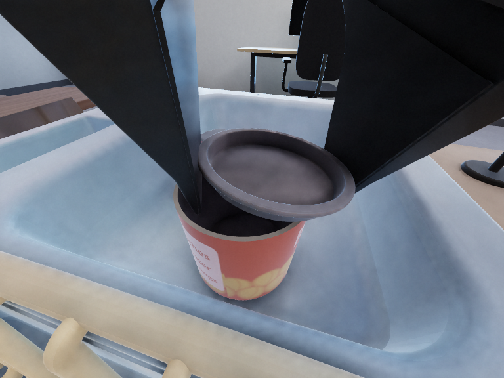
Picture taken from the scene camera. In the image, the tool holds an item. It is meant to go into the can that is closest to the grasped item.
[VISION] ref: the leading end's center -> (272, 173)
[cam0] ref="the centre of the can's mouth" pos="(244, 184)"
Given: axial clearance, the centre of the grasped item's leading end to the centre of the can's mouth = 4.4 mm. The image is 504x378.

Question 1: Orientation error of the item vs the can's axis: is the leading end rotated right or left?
left
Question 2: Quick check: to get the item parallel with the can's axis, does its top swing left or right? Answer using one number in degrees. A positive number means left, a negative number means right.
8
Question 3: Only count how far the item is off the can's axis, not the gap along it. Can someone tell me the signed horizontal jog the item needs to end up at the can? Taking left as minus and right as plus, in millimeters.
-12.7 mm
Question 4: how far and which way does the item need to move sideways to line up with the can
12.7 mm left
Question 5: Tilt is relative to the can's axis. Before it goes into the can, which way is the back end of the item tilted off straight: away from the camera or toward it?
The back end is tilted 2° away from the camera.
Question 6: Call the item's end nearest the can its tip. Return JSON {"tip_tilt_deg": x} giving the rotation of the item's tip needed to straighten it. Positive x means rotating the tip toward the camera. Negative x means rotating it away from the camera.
{"tip_tilt_deg": -2}
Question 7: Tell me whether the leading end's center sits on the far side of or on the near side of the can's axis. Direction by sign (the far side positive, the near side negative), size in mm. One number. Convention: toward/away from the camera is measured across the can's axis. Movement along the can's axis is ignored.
3.5
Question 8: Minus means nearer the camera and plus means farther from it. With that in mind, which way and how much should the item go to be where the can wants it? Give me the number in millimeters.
-3.5 mm
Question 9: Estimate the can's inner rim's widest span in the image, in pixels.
131
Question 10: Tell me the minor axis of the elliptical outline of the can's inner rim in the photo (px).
85
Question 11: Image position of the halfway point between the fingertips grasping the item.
(262, 202)
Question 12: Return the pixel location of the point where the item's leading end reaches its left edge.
(209, 162)
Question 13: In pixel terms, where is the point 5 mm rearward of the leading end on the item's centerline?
(275, 164)
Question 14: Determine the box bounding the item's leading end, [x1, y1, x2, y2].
[207, 145, 335, 222]
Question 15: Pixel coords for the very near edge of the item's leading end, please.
(275, 220)
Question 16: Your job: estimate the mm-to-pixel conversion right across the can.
2.2
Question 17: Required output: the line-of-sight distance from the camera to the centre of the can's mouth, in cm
8.3 cm
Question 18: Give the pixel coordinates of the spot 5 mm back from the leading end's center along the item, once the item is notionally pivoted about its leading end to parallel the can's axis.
(273, 164)
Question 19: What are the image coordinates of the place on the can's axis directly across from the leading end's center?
(244, 176)
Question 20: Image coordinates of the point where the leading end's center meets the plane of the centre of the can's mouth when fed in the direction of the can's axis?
(271, 181)
